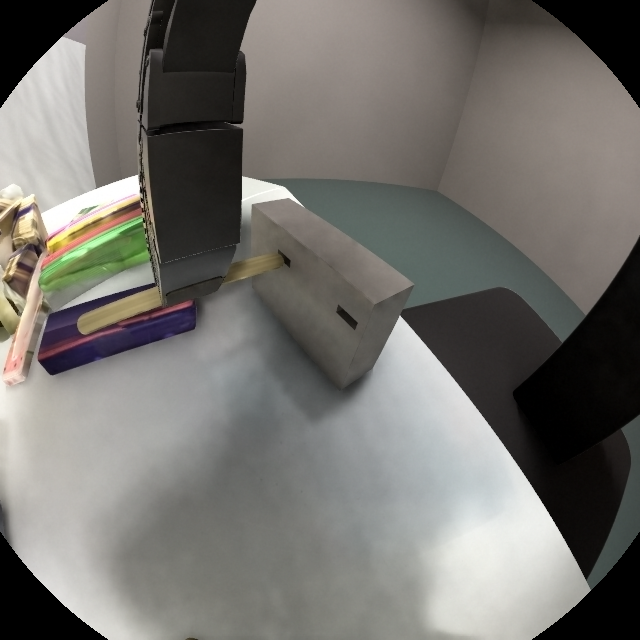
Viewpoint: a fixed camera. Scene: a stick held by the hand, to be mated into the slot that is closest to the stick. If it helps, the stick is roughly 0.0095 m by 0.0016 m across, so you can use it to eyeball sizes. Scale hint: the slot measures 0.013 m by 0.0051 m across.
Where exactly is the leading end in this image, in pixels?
(282, 258)
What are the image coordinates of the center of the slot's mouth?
(283, 258)
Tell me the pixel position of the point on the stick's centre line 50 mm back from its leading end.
(193, 284)
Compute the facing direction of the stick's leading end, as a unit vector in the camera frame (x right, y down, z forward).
[0.78, -0.33, 0.54]
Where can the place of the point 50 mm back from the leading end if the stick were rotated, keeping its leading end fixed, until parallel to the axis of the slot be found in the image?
(194, 287)
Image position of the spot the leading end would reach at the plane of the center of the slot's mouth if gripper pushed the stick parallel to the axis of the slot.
(284, 258)
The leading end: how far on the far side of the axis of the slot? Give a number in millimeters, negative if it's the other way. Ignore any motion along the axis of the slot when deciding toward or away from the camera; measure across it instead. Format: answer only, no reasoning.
-0.2
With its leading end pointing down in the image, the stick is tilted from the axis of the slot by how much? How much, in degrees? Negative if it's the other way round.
2
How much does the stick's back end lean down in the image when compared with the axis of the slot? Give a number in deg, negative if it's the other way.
-2
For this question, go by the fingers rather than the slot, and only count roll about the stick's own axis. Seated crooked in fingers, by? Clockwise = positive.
+19°
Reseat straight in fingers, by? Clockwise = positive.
-19°
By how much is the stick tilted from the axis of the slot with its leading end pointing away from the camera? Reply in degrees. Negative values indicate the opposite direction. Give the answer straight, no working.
1
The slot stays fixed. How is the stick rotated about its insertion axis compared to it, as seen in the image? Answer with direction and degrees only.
clockwise 22 degrees
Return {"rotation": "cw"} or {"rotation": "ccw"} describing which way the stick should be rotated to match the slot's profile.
{"rotation": "ccw"}
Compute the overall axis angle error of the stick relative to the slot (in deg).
2 deg
